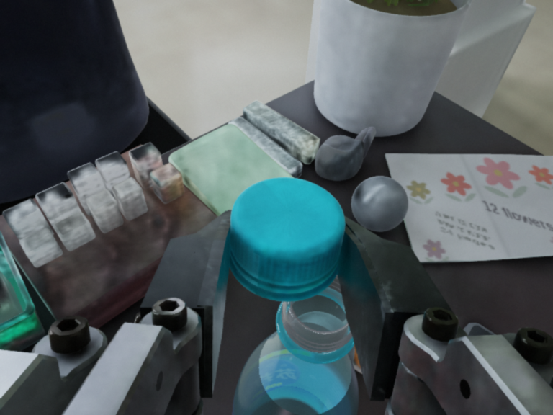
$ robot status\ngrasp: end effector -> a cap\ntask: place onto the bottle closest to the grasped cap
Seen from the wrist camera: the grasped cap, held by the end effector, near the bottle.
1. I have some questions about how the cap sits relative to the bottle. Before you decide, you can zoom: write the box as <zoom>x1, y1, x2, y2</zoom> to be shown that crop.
<zoom>170, 120, 430, 380</zoom>
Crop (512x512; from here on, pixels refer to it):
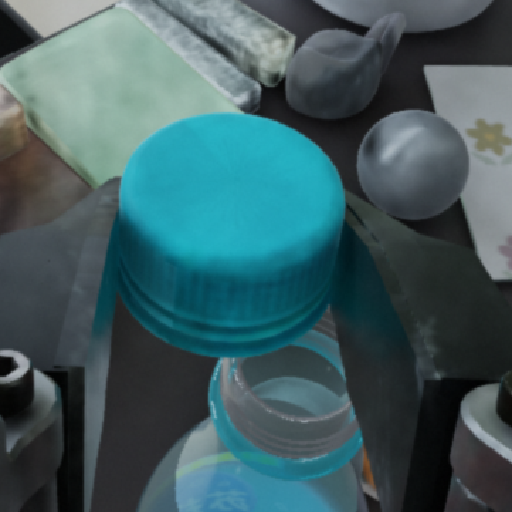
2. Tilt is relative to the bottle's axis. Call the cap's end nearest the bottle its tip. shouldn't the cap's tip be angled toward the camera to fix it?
no
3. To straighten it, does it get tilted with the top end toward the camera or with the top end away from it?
Top toward
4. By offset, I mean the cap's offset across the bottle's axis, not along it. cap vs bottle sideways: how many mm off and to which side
14.4 mm, left
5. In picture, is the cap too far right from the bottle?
No
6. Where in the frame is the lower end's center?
(224, 264)
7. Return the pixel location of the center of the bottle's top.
(301, 357)
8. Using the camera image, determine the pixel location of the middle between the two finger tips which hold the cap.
(222, 200)
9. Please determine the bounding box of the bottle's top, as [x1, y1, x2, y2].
[230, 295, 373, 427]
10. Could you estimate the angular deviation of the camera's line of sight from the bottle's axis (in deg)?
29°
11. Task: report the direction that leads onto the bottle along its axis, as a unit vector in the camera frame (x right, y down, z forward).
[-0.05, 0.64, 0.77]
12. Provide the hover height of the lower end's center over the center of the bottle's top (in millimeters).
25.5 mm
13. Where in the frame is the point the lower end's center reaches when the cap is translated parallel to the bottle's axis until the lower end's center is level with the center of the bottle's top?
(215, 348)
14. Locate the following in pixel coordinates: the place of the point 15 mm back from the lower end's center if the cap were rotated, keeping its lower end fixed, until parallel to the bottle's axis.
(231, 201)
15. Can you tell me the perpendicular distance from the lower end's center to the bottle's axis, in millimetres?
14.5 mm
